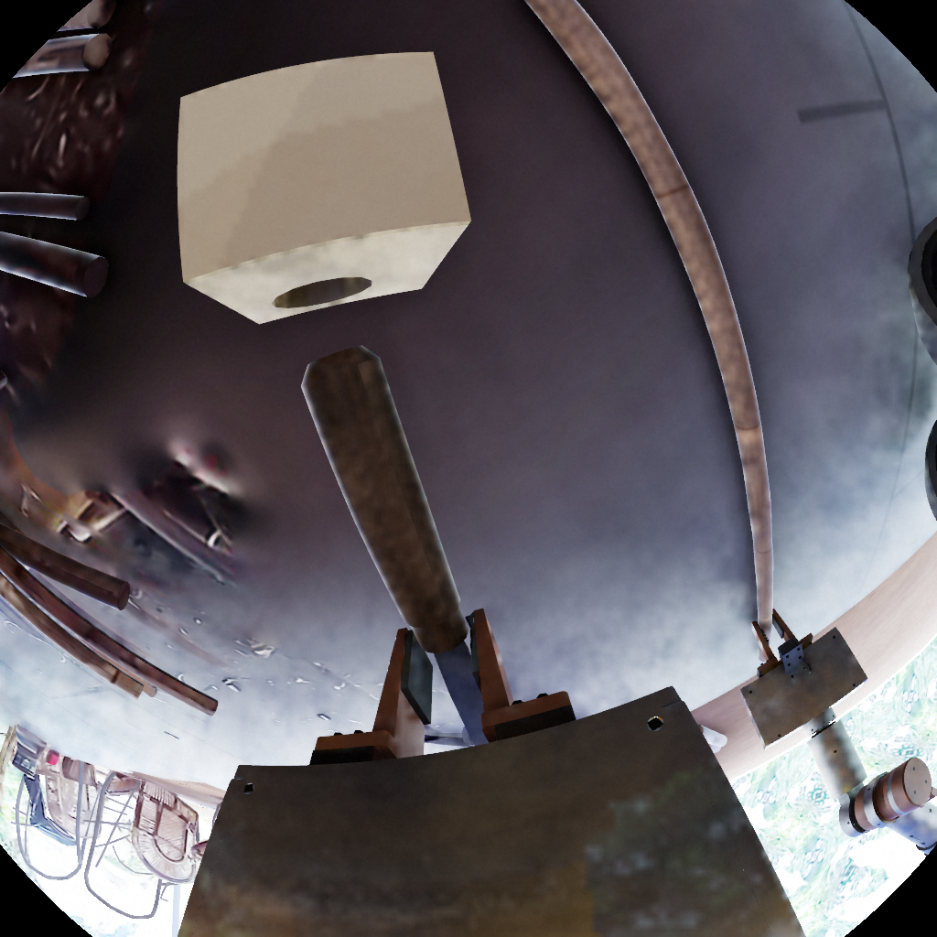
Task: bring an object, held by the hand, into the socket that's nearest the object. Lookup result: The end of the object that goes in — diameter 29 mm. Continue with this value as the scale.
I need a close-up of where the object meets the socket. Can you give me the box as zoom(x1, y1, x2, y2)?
zoom(120, 230, 530, 640)
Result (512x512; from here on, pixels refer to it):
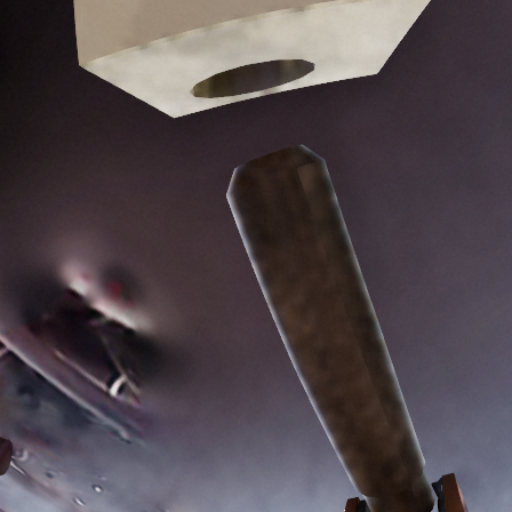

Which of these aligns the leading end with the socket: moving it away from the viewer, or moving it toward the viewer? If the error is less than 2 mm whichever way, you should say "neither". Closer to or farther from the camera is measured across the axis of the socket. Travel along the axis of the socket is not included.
toward

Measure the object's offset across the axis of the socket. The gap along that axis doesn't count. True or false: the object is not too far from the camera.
False

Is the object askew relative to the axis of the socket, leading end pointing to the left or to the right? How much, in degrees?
left, 7°

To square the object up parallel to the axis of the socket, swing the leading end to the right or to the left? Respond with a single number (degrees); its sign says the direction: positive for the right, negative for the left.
7

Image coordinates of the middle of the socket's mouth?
(252, 79)

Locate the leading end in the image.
(268, 156)

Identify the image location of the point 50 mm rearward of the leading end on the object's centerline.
(328, 323)

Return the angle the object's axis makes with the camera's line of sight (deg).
86°

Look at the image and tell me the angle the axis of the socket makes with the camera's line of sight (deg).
77°

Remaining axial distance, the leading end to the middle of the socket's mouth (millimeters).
19 mm

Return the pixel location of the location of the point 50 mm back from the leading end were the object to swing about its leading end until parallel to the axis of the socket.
(308, 329)

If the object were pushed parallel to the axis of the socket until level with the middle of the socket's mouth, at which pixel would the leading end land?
(256, 89)
